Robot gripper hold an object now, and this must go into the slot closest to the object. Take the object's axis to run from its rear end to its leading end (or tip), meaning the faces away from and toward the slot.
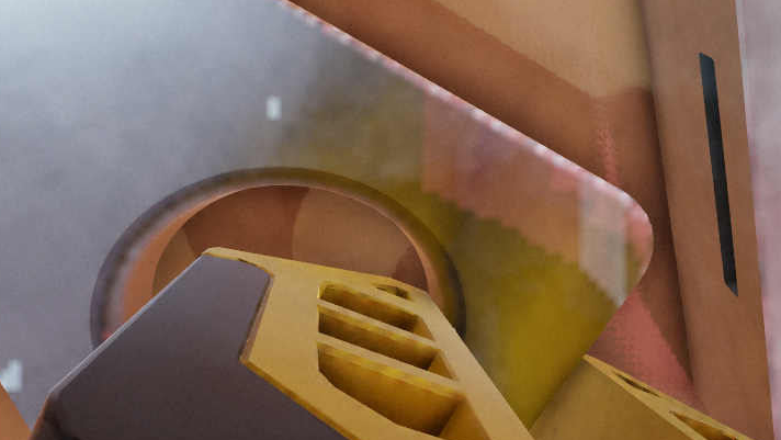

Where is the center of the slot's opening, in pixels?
(719, 181)
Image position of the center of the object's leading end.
(651, 230)
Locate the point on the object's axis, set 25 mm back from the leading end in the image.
(464, 281)
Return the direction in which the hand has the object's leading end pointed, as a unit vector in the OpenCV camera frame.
[0.97, -0.25, 0.08]
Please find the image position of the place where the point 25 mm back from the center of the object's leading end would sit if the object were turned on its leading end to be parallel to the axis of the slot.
(464, 281)
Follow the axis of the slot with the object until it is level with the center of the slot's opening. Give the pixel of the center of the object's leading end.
(732, 208)
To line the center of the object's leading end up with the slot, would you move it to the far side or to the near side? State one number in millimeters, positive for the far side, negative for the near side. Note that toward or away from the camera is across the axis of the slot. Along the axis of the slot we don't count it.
2
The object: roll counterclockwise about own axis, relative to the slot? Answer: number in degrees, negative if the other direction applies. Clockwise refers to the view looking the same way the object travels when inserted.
0.0
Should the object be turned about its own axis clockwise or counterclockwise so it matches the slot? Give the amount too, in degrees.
0.0 degrees
